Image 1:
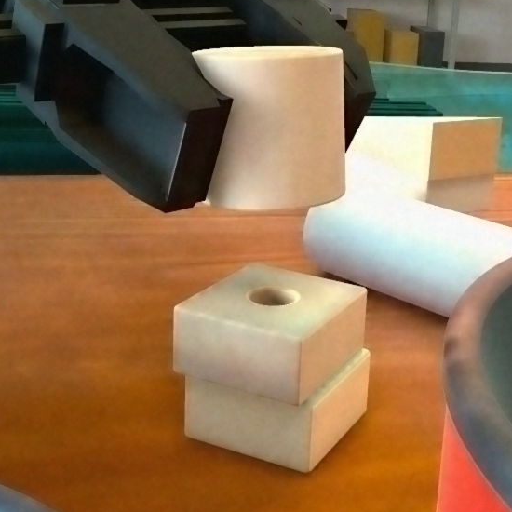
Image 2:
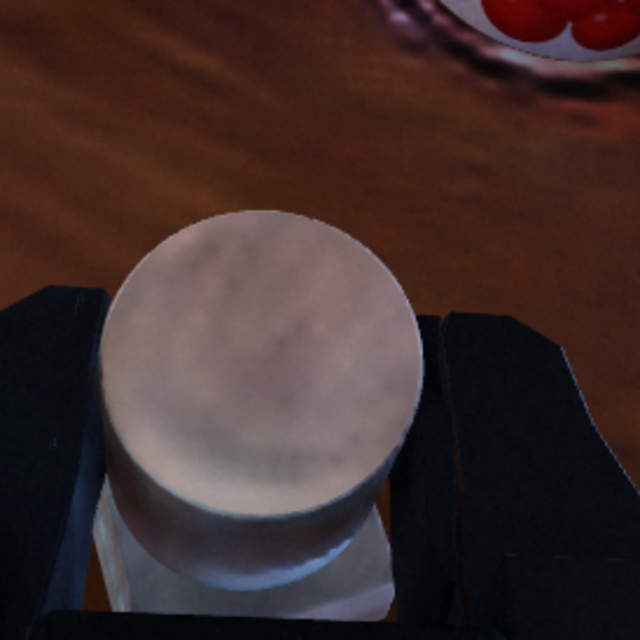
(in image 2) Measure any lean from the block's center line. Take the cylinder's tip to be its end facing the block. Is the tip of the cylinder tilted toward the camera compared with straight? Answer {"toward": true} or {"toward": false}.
{"toward": false}
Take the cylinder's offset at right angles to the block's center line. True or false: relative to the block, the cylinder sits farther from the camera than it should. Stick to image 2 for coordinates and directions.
False
